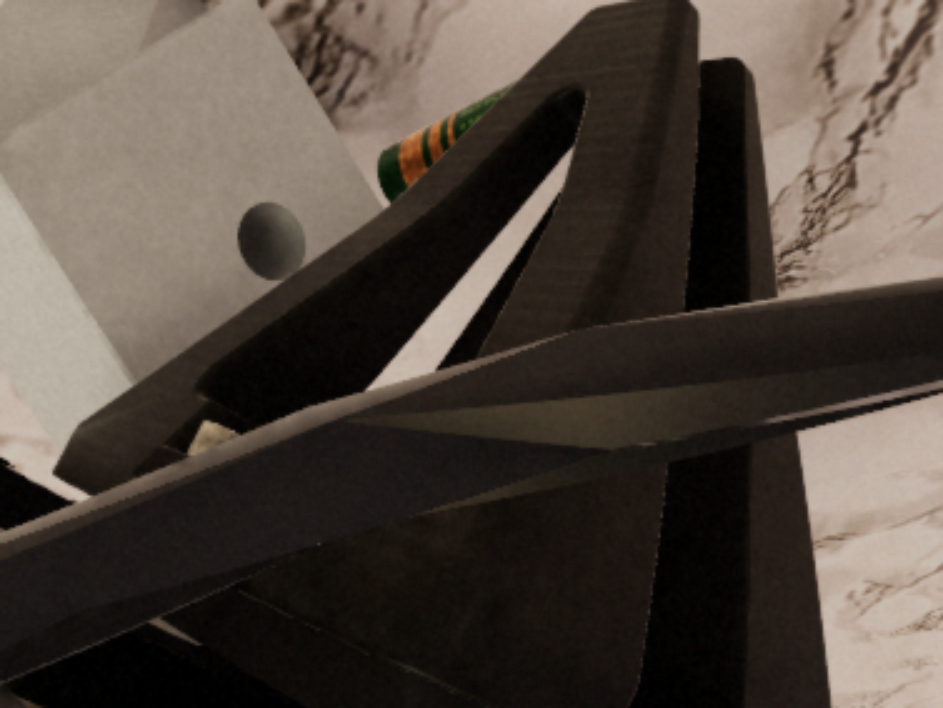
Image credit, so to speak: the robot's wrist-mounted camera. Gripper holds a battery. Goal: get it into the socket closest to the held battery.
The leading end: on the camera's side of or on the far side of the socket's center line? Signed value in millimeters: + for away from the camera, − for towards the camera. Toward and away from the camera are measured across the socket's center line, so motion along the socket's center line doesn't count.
2

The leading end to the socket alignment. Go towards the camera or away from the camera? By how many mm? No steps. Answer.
towards, 2 mm

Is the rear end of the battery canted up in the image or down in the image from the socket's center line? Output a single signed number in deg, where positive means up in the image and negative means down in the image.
5

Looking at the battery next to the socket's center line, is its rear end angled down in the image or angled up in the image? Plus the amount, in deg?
up, 5°

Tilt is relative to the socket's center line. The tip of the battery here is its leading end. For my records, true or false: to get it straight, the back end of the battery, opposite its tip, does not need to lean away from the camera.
True

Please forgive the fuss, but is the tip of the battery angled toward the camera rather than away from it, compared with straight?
Yes

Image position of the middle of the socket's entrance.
(272, 241)

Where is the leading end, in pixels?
(398, 184)

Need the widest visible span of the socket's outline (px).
80 px

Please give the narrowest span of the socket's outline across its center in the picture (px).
66 px

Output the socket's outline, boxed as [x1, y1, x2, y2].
[237, 202, 305, 280]

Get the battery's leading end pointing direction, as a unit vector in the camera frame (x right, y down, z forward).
[-0.69, 0.35, 0.63]

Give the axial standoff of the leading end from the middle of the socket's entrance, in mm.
29 mm

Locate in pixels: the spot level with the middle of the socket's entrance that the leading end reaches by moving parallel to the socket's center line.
(279, 226)

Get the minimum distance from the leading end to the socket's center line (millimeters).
3 mm
